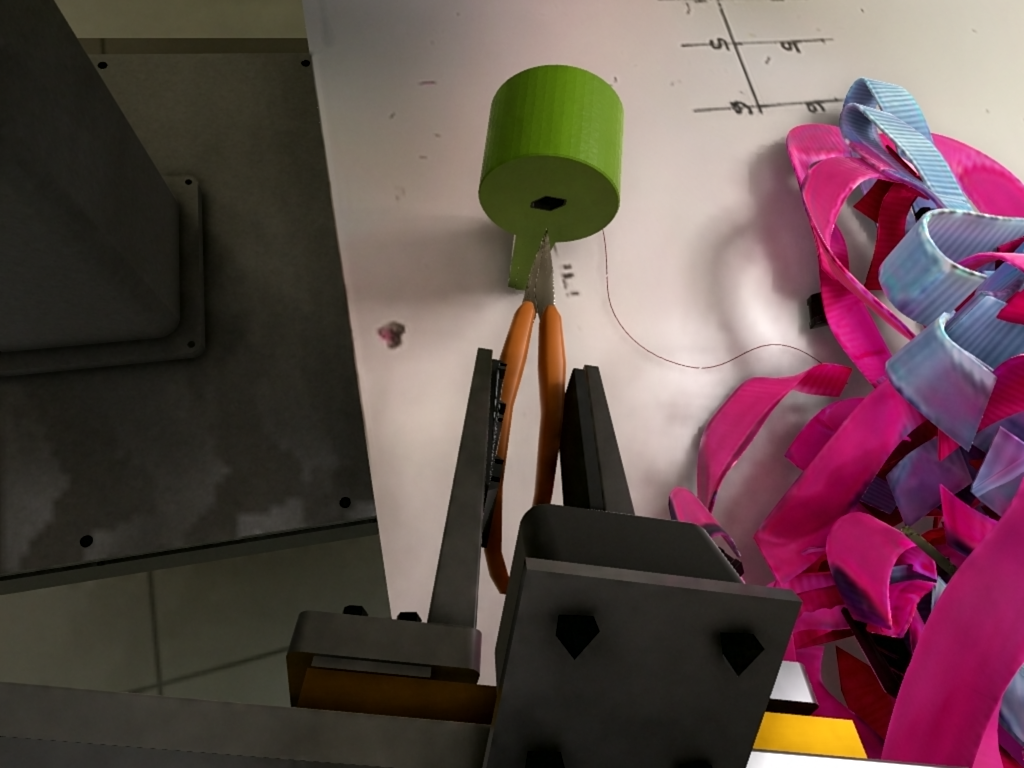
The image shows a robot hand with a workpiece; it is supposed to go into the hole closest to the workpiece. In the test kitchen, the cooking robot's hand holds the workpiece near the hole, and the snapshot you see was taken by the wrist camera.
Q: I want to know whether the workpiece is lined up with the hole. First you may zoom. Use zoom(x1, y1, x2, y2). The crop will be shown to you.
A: zoom(450, 150, 620, 320)
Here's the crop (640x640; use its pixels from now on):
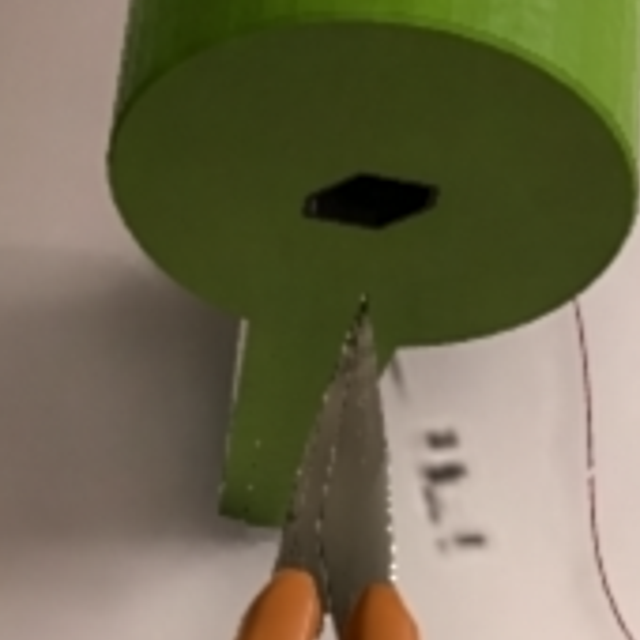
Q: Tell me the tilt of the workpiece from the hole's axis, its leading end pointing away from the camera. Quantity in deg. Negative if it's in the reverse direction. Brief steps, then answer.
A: Leading end at (363, 299)
20 mm back along its center line: (340, 519)
If it were straight, that would be at (341, 517)
The difference has a component of 1.9 px away from the camera
At about 6.23 px/mm, that's 1.9 / 6.23 = 0.3 mm
Its back end leans asin(0.3 / 20) = 1° that way, so its leading end points toward the camera
So: -1
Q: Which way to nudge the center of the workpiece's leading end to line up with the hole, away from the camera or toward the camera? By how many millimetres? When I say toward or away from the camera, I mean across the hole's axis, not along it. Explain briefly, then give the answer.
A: Leading end at (363, 299), hole at (370, 201)
Gap along the axis ≈ 11.8 mm
Pushed straight in, it lands at (375, 178)
Its miss has a component of 24.2 px toward the camera
Scale that way ≈ 7.48 px/mm
Offset = 24.2 / 7.48 = 3.2 mm
So: 3.2 mm away
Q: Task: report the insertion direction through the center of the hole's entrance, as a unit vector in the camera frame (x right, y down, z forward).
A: [0.10, -0.94, 0.33]
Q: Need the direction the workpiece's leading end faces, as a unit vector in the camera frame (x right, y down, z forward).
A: [0.11, -0.94, 0.32]
